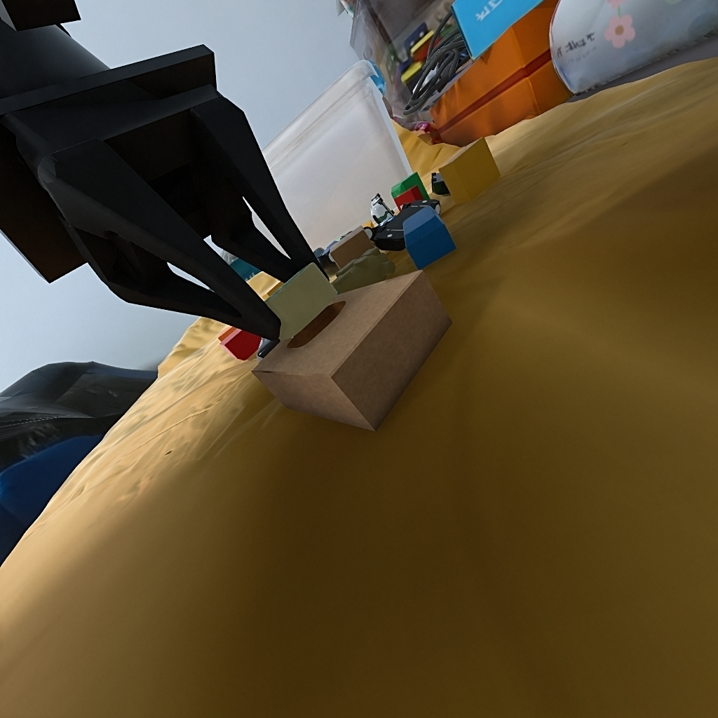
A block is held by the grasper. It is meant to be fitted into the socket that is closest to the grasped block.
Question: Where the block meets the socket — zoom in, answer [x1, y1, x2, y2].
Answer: [250, 250, 370, 370]
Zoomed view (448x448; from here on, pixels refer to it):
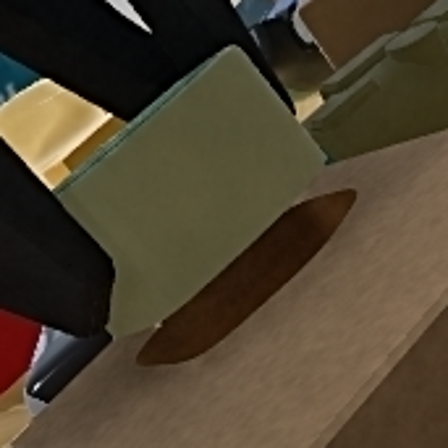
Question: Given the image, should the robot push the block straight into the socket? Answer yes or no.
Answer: No. Swing the block's back end 2 degrees right and 5 degrees closer to the camera, pivoting on its bottom. Move the block 0.0009 m farther from the camera. Then push it straight in.
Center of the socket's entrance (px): [247, 275]
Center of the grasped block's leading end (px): [221, 245]
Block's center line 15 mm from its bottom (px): [131, 139]
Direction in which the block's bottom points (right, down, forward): [0.60, 0.72, 0.34]
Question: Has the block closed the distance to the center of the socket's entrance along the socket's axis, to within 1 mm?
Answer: No
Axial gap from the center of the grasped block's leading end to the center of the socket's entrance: 0.0048 m
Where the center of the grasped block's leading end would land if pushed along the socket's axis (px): [247, 277]
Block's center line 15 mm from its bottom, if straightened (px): [136, 137]
